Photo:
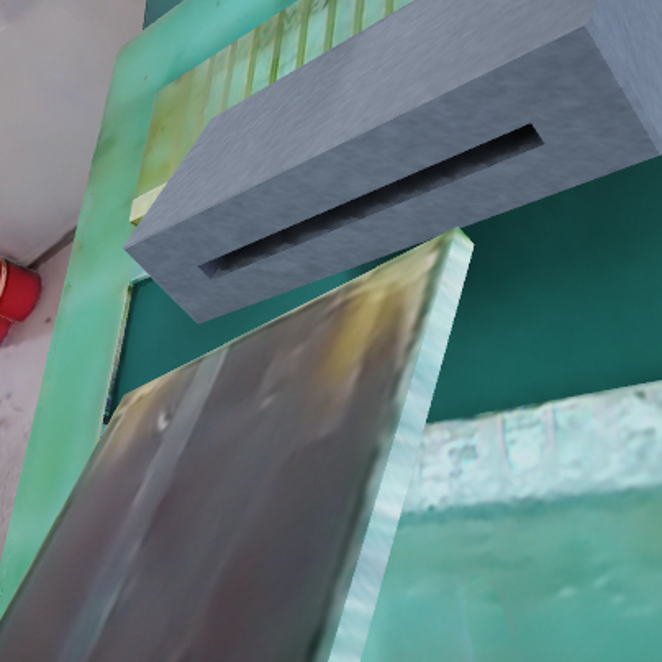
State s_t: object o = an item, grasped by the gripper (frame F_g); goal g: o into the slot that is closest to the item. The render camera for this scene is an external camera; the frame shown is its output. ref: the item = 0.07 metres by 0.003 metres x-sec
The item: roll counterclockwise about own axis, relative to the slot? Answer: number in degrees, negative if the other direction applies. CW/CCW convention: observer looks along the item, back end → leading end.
6

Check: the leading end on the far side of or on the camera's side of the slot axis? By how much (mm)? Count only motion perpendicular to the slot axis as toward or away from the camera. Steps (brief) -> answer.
Leading end at (266, 332), slot at (345, 214)
Gap along the axis ≈ 32.7 mm
Pushed straight in, it lands at (338, 186)
Its miss has a component of 21.7 px towards the camera
Scale that way ≈ 4.53 px/mm
Offset = 21.7 / 4.53 = 4.8 mm
Answer: Camera's side, 4.8 mm

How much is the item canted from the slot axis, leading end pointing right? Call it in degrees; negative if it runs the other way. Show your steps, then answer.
Leading end at (266, 332)
30 mm back along its center line: (181, 522)
If it were straight, that would be at (175, 518)
The difference has a component of 6.2 px right
At about 8.66 px/mm, that's 6.2 / 8.66 = 0.7 mm
Its back end leans asin(0.7 / 30) = 1° that way, so its leading end points left
Answer: -1
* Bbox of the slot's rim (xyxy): [197, 122, 544, 280]
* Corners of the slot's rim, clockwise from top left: (197, 266), (531, 122), (544, 144), (211, 280)
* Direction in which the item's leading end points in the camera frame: [0.30, -0.72, 0.63]
